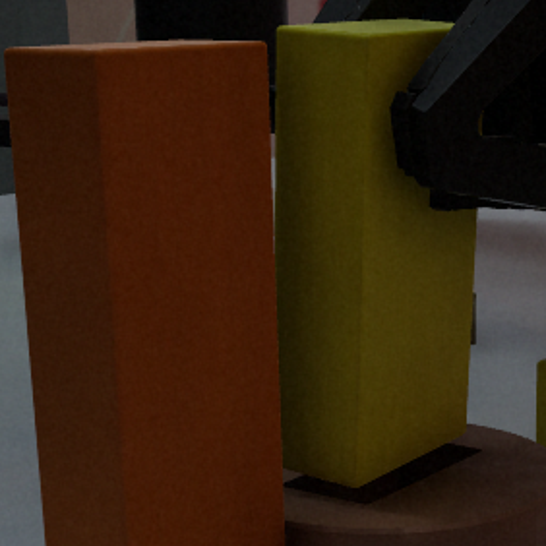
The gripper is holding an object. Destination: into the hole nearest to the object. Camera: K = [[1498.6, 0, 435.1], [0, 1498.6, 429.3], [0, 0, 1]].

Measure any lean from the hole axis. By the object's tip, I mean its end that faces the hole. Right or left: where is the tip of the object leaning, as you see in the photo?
left

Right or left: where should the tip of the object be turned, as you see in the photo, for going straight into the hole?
right

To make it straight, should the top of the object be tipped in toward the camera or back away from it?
It should be tipped 3 degrees back away from the camera.

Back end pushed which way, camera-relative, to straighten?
Away from the camera.

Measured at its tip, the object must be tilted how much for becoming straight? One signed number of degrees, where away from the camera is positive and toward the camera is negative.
-3°

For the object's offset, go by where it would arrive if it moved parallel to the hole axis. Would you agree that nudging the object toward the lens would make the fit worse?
Yes

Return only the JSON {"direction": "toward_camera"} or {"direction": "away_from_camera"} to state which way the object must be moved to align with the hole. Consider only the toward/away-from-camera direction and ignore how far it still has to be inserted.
{"direction": "away_from_camera"}

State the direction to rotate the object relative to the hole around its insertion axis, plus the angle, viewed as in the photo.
clockwise, 2°

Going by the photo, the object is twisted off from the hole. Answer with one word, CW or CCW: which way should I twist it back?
CW

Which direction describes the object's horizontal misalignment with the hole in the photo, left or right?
Left

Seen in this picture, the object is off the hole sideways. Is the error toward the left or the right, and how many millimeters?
Toward the left, 1.7 mm

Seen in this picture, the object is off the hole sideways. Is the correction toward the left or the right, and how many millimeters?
Toward the right, 1.7 mm
